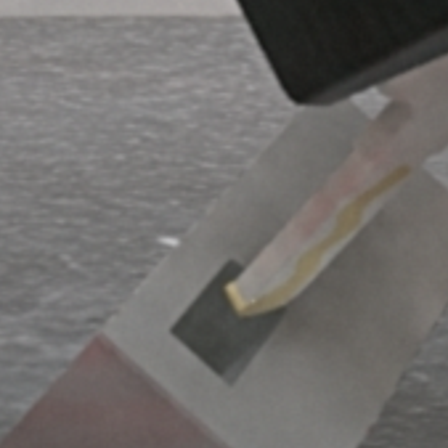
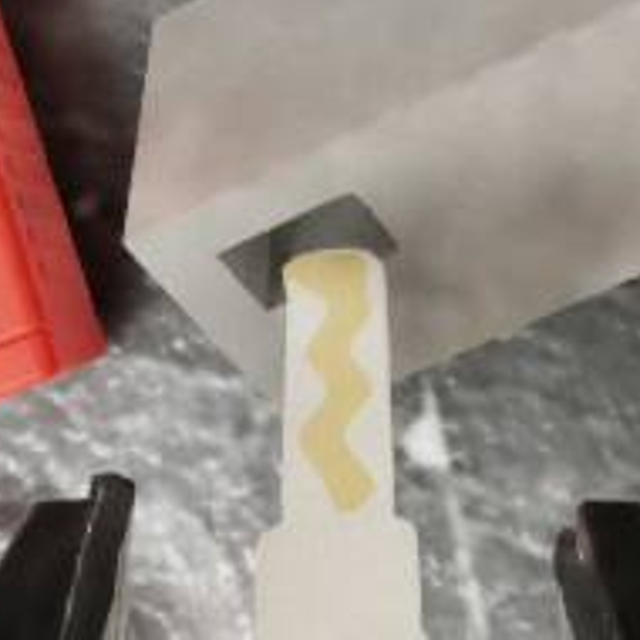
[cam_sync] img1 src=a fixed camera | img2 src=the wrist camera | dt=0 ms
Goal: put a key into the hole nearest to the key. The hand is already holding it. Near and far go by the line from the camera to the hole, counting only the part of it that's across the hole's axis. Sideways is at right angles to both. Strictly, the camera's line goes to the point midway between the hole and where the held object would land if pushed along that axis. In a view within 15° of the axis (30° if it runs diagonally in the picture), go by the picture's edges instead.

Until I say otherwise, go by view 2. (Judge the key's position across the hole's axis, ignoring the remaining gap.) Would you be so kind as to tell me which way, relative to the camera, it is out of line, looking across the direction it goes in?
Toward the camera

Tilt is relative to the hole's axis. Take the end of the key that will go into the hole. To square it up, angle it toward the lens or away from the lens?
Toward the lens

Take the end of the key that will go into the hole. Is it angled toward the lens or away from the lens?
Away from the lens

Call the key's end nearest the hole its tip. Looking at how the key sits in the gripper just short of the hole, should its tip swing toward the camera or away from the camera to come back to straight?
Its tip should swing 2° toward the camera.

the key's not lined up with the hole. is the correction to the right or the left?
to the left

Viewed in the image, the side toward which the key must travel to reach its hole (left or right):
Left

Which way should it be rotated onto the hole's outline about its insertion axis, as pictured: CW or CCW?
CCW

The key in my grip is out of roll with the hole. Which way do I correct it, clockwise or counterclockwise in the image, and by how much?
Counterclockwise, by 27°.
